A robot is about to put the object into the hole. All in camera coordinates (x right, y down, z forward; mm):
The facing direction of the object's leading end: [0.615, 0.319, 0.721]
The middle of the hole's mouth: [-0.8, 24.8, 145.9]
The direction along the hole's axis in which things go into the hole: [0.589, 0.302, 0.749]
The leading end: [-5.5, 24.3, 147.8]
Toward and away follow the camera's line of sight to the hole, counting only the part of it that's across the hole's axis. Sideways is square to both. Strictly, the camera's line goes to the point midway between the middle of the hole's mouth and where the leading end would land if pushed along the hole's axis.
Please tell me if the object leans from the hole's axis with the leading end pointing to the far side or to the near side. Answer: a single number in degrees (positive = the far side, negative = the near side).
-2

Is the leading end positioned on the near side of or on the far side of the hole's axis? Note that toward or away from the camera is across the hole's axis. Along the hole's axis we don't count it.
far side

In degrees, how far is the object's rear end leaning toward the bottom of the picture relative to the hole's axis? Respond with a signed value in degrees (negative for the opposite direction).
-1
